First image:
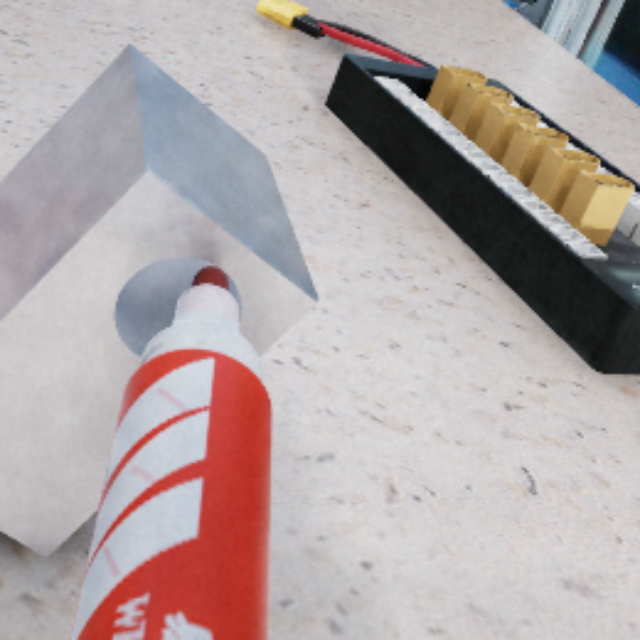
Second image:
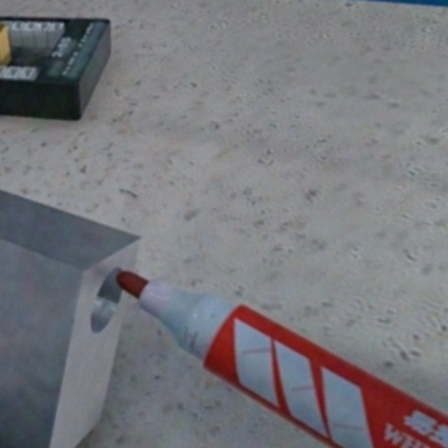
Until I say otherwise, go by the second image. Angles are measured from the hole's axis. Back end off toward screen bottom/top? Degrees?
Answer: Toward screen bottom, 9°
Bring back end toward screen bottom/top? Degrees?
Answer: Toward screen top, 9°
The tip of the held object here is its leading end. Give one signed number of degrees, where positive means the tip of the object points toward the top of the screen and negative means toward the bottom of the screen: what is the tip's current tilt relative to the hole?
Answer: 9
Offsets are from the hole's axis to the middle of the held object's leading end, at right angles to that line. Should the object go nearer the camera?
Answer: No
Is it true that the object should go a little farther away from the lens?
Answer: Yes
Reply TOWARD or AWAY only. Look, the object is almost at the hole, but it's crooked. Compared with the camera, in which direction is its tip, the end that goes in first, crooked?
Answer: AWAY
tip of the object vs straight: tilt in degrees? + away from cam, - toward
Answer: +4°
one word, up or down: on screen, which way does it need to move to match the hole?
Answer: down
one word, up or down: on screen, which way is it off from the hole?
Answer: up
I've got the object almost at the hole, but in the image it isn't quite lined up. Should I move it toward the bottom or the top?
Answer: bottom
